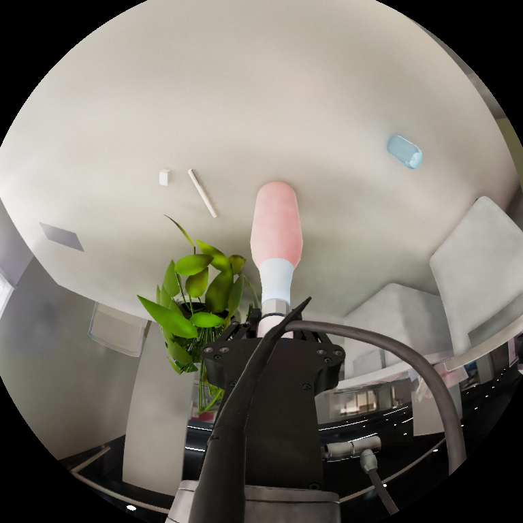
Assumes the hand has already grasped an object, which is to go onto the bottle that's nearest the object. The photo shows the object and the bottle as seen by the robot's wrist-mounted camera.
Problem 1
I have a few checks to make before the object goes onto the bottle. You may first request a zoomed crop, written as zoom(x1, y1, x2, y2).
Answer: zoom(240, 270, 340, 370)
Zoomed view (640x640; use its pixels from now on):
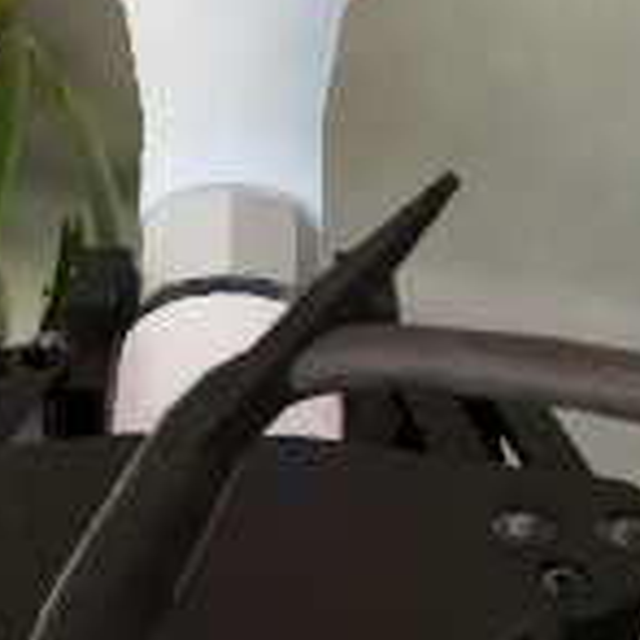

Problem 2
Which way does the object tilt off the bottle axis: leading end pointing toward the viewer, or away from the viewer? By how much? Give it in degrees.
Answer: 15.0° away
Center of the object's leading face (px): (230, 363)
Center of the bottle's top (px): (229, 311)
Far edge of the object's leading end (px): (228, 423)
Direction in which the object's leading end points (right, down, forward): [0.08, -0.56, 0.82]
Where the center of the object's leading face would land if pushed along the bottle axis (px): (231, 317)
